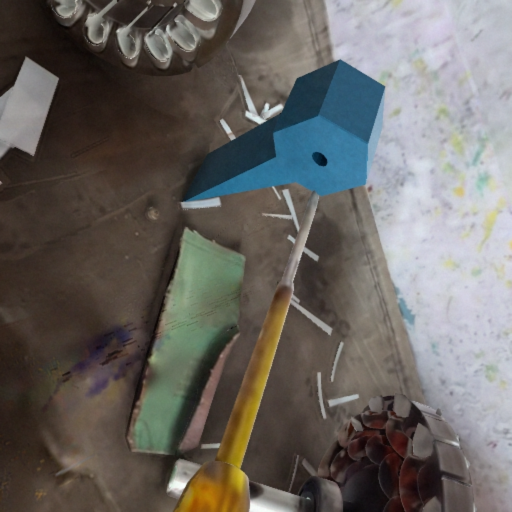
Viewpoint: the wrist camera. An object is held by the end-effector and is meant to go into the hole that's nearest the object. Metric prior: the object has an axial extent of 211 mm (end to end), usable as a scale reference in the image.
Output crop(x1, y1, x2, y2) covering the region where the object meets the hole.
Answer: crop(260, 130, 400, 270)
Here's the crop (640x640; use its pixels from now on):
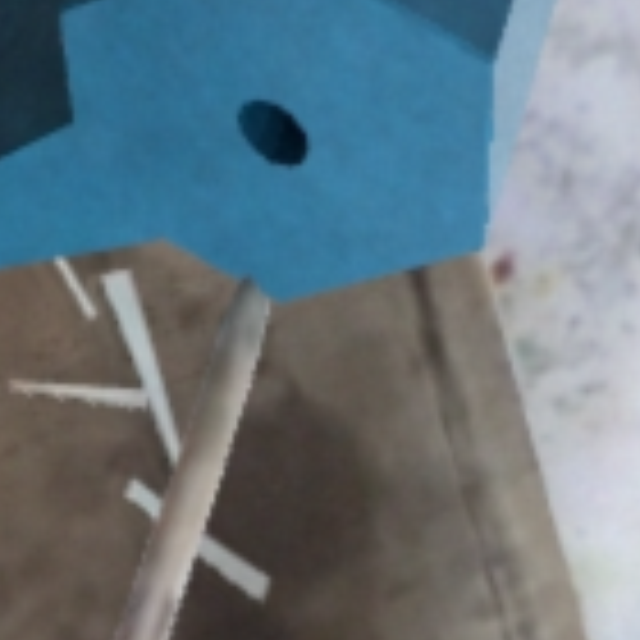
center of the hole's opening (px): x=273, y=133
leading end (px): x=257, y=289
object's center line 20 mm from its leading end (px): x=205, y=445
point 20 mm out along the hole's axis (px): x=211, y=302
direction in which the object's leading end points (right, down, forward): [0.27, -0.68, 0.68]
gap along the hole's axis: 14.0 mm
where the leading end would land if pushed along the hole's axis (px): x=298, y=173
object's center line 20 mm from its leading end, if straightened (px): x=192, y=471

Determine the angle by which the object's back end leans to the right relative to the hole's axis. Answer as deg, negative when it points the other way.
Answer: +1

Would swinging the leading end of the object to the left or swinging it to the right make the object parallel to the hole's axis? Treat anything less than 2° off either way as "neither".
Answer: neither

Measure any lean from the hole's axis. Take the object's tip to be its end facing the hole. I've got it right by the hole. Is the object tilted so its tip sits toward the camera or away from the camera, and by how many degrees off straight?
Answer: Tip away from the camera, 9°

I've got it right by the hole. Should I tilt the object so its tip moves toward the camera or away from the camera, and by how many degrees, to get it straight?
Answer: Tip toward the camera, 9°

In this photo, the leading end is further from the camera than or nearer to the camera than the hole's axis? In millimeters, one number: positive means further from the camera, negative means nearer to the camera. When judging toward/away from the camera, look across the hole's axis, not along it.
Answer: +3.5

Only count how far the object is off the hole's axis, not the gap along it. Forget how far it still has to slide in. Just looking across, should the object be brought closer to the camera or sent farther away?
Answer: closer
